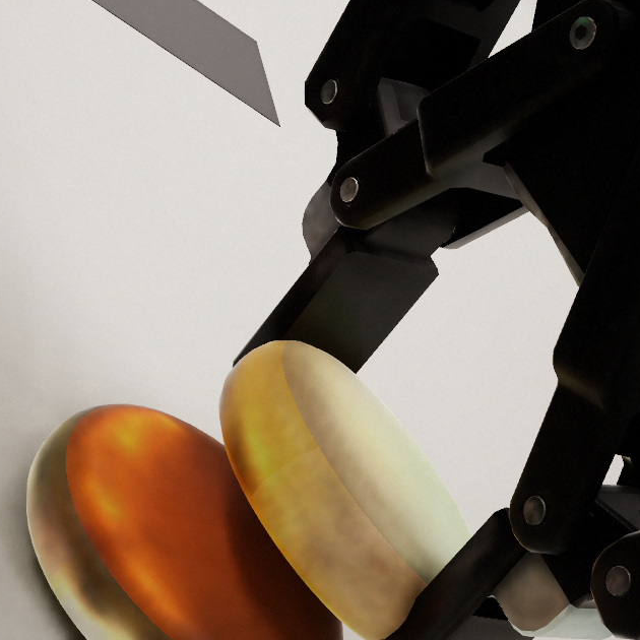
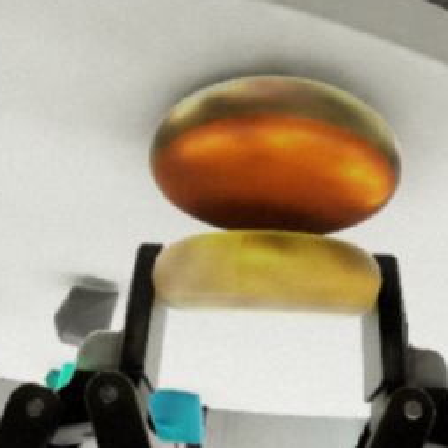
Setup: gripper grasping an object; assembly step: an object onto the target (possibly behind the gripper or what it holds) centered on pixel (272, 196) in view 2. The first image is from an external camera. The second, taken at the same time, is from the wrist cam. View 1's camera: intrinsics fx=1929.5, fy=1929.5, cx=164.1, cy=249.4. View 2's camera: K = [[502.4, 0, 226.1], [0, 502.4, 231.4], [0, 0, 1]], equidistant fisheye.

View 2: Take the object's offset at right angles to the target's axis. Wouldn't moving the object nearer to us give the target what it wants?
Yes
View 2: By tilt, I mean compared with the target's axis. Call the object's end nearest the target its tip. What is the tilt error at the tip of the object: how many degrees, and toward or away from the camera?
12.2° toward the camera
